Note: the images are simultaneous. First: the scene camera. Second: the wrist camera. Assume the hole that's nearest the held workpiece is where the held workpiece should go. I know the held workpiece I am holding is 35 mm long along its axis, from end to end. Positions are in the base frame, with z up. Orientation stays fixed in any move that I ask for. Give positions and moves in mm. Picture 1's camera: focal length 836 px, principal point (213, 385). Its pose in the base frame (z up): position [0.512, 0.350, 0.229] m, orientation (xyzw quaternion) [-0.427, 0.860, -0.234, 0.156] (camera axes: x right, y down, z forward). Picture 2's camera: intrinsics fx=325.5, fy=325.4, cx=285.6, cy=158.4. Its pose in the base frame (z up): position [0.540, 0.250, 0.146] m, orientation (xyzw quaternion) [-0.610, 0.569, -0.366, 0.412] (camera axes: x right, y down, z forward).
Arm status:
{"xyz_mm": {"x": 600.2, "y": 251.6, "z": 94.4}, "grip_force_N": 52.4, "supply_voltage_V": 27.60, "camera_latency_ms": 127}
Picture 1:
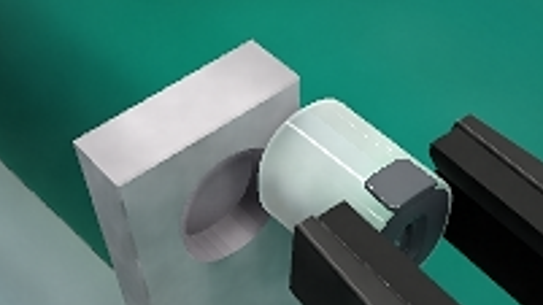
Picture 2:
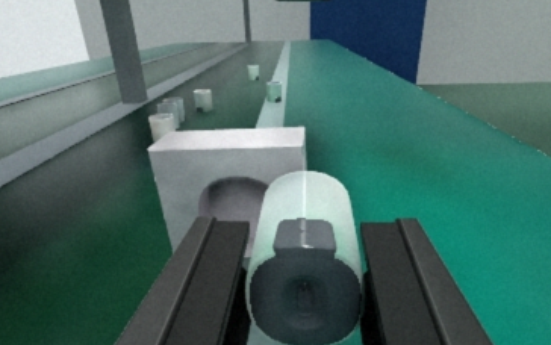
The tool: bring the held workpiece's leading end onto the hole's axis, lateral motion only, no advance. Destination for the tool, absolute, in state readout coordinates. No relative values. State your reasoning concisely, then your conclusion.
Now at {"x": 600.2, "y": 251.6, "z": 94.4}
Move by {"x": 0.0, "y": 20.9, "z": -2.7}
x: 600.2 + 0.0 = 600.2
y: 251.6 + 20.9 = 272.5
z: 94.4 - 2.7 = 91.7
Answer: {"x": 600.2, "y": 272.5, "z": 91.7}
